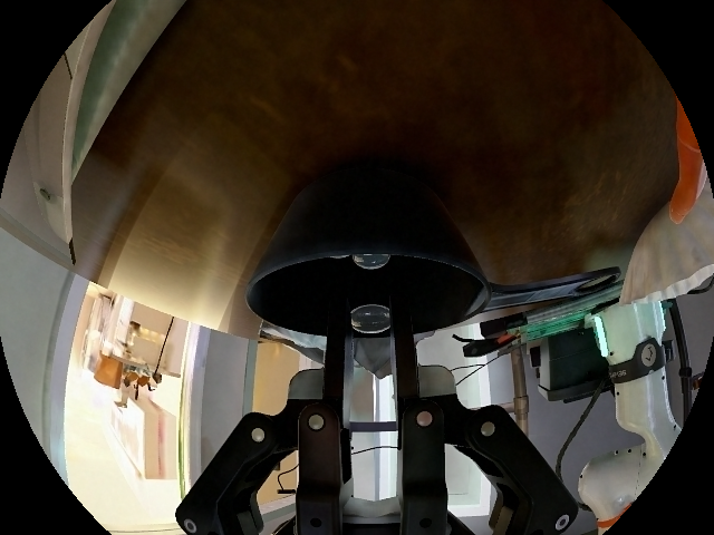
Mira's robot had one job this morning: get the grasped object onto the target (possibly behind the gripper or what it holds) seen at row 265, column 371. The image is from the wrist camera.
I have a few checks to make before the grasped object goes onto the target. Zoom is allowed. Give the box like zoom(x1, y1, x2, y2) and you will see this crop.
zoom(310, 220, 440, 350)
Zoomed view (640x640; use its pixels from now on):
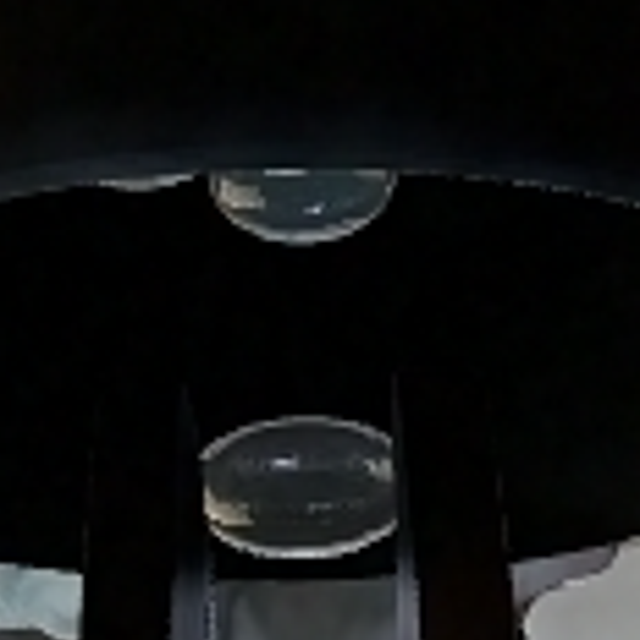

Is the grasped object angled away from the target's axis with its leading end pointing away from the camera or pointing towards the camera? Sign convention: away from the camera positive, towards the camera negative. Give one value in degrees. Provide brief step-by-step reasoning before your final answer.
Leading end at (301, 448)
10 mm back along its center line: (305, 560)
If it were straight, that would be at (303, 562)
The difference has a component of 1.4 px towards the camera
At about 2.63 px/mm, that's 1.4 / 2.63 = 0.5 mm
Its tail end leans asin(0.5 / 10) = 3° that way, so its leading end points away from the camera
Final answer: +3

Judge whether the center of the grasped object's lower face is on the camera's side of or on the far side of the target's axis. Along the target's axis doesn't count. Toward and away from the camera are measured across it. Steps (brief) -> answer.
Leading end at (301, 448), target at (303, 223)
Gap along the axis ≈ 26.3 mm
Pushed straight on, it lands at (296, 183)
Its miss has a component of 40.9 px towards the camera
Scale that way ≈ 5.02 px/mm
Offset = 40.9 / 5.02 = 8.1 mm
Final answer: Camera's side
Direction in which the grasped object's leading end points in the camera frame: [-0.01, -0.86, 0.52]
